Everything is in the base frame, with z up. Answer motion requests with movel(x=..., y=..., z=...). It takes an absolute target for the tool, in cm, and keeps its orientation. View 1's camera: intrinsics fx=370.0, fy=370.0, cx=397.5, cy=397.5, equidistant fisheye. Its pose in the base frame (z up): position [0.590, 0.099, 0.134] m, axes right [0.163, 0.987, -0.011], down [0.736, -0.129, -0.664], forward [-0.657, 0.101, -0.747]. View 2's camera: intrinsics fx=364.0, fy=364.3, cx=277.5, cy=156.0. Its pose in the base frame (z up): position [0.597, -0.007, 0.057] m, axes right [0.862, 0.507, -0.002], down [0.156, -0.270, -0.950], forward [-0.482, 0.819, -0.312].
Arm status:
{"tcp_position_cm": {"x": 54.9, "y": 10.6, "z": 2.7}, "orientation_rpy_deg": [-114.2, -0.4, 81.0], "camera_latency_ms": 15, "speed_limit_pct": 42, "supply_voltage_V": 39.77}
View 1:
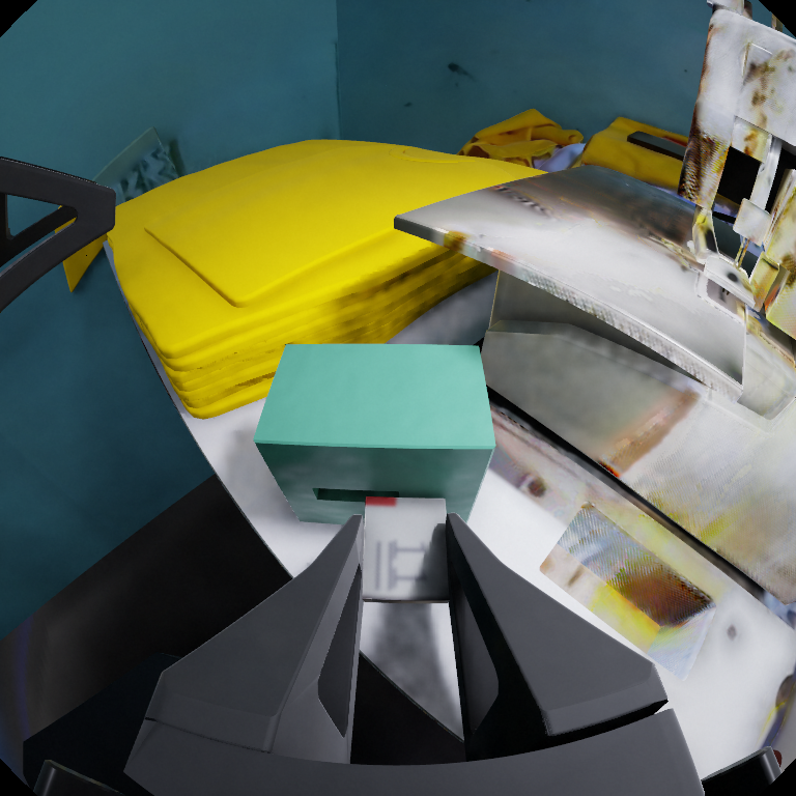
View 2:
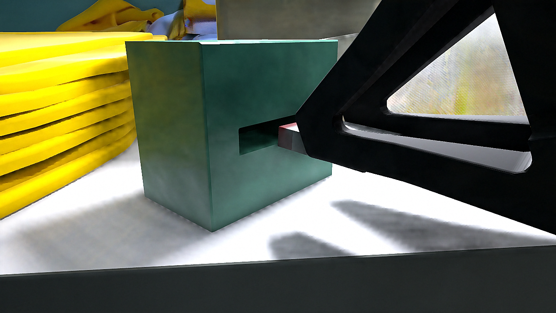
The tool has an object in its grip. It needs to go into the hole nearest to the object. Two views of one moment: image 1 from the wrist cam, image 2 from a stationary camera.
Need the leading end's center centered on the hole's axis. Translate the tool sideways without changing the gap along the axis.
movel(x=54.6, y=9.0, z=2.9)
